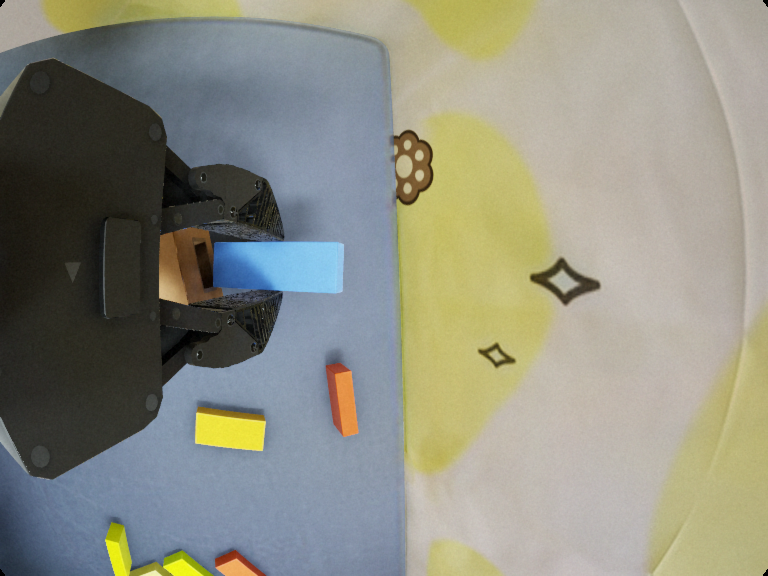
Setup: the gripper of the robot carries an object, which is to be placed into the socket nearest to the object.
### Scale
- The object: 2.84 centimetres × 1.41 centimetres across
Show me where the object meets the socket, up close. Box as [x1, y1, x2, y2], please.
[170, 90, 430, 350]
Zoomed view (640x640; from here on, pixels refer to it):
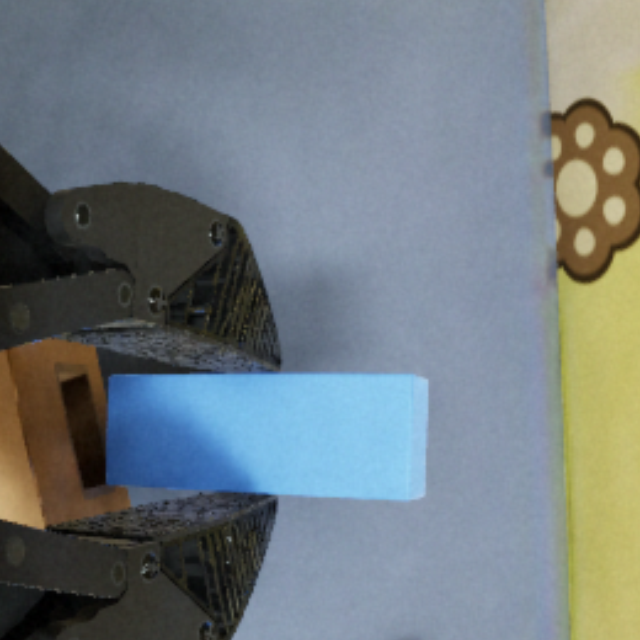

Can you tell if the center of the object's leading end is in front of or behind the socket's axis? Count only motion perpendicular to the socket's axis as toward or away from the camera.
behind
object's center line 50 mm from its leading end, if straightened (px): [293, 383]

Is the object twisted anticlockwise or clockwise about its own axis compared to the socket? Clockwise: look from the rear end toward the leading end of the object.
clockwise

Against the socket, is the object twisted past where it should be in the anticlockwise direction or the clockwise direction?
clockwise
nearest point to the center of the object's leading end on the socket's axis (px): [104, 423]

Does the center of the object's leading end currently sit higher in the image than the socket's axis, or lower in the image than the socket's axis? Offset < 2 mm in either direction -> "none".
lower

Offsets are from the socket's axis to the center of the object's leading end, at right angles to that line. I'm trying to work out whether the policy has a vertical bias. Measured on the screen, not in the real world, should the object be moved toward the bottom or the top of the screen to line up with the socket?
Top
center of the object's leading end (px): [121, 430]
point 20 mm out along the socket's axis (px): [150, 410]

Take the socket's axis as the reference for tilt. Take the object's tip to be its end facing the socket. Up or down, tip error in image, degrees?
Up 13.2°

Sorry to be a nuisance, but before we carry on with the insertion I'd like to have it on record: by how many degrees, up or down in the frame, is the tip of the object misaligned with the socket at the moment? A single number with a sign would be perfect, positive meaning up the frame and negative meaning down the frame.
+13.2°
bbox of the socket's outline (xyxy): [58, 372, 111, 489]
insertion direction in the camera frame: [-0.97, 0.22, -0.02]
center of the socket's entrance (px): [84, 429]

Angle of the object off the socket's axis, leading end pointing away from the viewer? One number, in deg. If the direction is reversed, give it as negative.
11.8

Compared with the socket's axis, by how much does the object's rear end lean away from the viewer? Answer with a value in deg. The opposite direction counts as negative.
-11.8
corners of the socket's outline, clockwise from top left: [58, 372], [86, 373], [111, 482], [84, 489]
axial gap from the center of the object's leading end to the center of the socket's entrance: 6.3 mm
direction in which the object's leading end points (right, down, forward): [-0.99, -0.04, 0.13]
